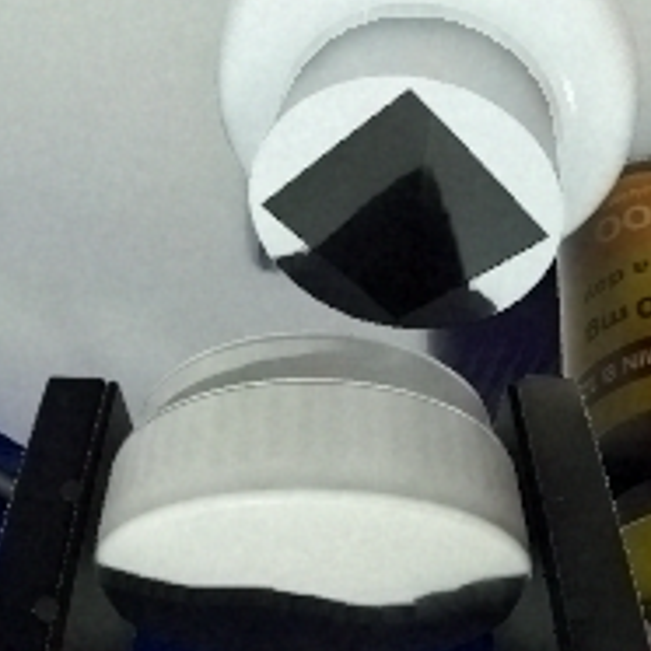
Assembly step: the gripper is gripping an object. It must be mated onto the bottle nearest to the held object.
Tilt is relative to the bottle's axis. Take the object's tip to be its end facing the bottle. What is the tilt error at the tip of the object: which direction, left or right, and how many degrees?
Left, 11°
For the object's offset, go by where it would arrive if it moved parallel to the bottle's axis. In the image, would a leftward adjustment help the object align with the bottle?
No
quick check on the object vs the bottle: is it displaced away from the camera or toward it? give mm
away from the camera, 18.1 mm
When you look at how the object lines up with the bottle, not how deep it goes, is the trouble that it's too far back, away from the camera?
Yes
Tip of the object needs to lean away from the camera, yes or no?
No
